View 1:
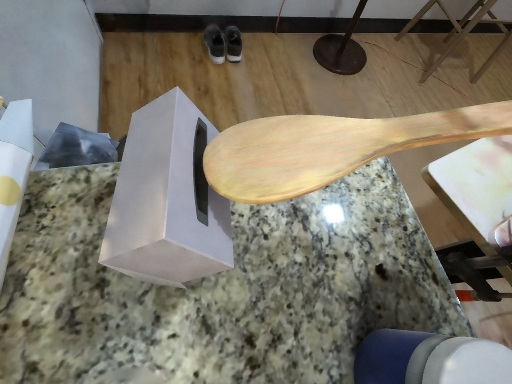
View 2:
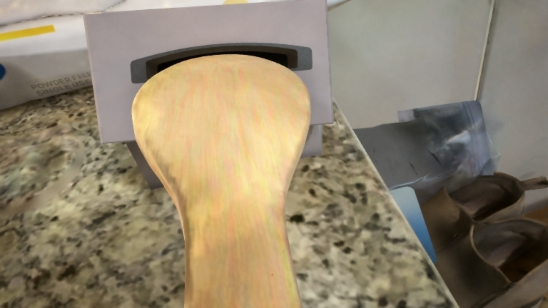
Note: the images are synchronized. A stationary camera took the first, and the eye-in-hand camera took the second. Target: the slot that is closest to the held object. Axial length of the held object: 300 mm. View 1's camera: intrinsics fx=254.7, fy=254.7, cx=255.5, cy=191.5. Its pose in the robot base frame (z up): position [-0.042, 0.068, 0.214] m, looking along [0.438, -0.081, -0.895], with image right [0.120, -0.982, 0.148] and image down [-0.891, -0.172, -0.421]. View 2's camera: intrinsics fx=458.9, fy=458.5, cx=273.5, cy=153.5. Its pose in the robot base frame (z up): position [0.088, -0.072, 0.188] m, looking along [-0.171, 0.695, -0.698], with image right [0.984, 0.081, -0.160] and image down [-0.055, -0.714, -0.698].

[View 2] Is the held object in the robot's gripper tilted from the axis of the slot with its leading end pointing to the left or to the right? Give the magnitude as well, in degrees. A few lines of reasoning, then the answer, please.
Leading end at x=217, y=59
50 mm back along its center line: x=221, y=112
If it were straight, that would be at x=215, y=50
The difference has a component of 5.3 px to the right
At about 3.13 px/mm, that's 5.3 / 3.13 = 1.7 mm
Its rear end leans asin(1.7 / 50) = 2° that way, so its leading end points to the left
Final answer: 2 deg left
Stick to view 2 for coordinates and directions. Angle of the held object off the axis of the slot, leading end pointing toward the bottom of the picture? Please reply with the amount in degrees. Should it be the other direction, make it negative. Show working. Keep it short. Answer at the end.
Leading end at x=217, y=59
50 mm back along its center line: x=221, y=112
If it were straight, that would be at x=215, y=50
The difference has a component of 61.5 px toward the bottom of the picture
At about 3.14 px/mm, that's 61.5 / 3.14 = 19.6 mm
Its rear end leans asin(19.6 / 50) = 23° that way, so its leading end points toward the top of the picture
Final answer: -23
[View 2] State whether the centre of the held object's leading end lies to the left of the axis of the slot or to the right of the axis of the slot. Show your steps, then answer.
Leading end at x=217, y=59, slot at x=222, y=60
Gap along the axis ≈ 2.1 mm
Pushed straight in, it lands at x=217, y=59
Its miss has a component of 4.6 px to the left
Scale that way ≈ 2.36 px/mm
Offset = 4.6 / 2.36 = 1.9 mm
Final answer: Left
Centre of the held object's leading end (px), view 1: x=203, y=164
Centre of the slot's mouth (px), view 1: x=200, y=163
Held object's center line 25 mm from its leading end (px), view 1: x=245, y=158
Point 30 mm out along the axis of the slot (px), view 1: x=244, y=142
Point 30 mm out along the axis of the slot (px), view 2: x=221, y=55
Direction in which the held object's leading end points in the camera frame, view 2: [-0.13, -0.52, 0.84]
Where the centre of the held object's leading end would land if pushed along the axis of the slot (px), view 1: x=200, y=165
